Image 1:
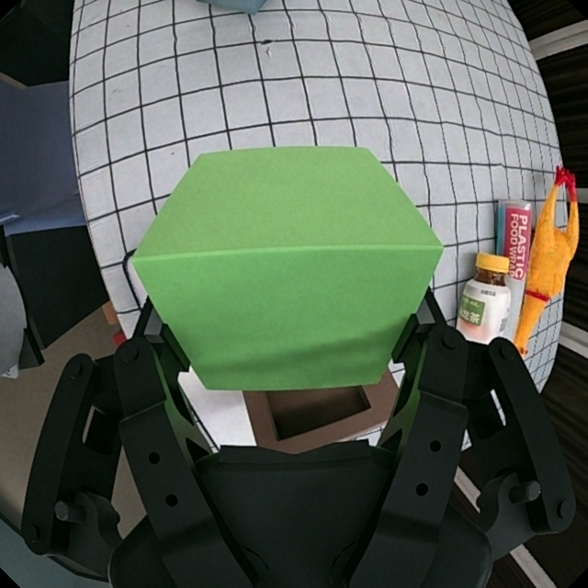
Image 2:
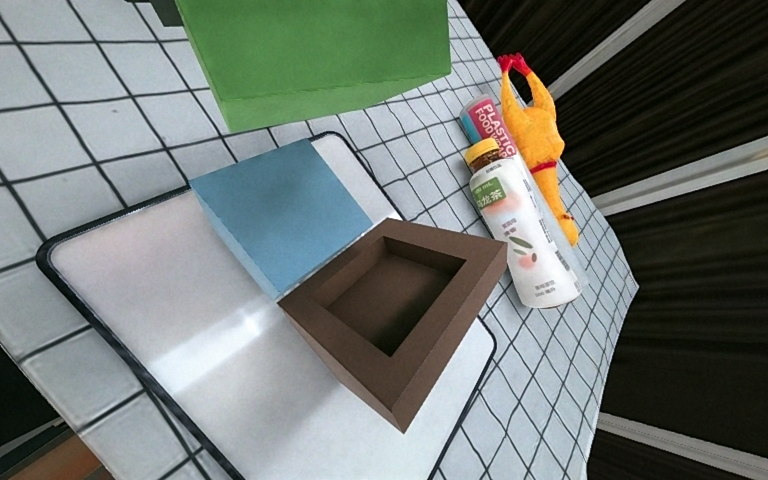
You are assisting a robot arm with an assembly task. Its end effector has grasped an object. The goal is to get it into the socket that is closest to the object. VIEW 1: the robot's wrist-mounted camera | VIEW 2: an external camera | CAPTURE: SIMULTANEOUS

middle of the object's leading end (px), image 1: (289, 321)
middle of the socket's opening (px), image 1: (309, 382)
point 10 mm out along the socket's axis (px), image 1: (308, 378)
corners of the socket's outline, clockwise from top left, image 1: (252, 357), (336, 329), (372, 407), (276, 441)
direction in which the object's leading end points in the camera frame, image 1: [0.01, 0.68, 0.74]
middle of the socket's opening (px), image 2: (385, 278)
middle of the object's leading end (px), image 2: (324, 109)
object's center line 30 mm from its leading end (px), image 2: (297, 13)
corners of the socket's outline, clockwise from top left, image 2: (308, 296), (382, 235), (467, 259), (390, 357)
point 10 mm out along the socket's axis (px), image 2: (381, 267)
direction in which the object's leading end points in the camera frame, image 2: [0.20, 0.88, 0.43]
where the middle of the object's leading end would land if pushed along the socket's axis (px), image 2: (385, 283)
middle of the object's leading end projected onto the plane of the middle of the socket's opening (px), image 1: (306, 387)
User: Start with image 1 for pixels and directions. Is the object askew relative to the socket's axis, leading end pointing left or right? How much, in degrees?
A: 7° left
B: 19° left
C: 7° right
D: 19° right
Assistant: A
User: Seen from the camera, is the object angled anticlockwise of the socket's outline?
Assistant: No
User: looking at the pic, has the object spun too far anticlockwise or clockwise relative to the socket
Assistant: clockwise
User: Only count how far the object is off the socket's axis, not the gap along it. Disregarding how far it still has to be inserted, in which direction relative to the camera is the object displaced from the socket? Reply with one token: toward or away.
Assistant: toward
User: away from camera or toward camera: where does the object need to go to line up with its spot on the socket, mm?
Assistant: away from camera, 3.2 mm
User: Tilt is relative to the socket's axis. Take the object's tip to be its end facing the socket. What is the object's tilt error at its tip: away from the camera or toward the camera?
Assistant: The tip is off by 4° toward the camera.
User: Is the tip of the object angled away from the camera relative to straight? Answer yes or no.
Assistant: no
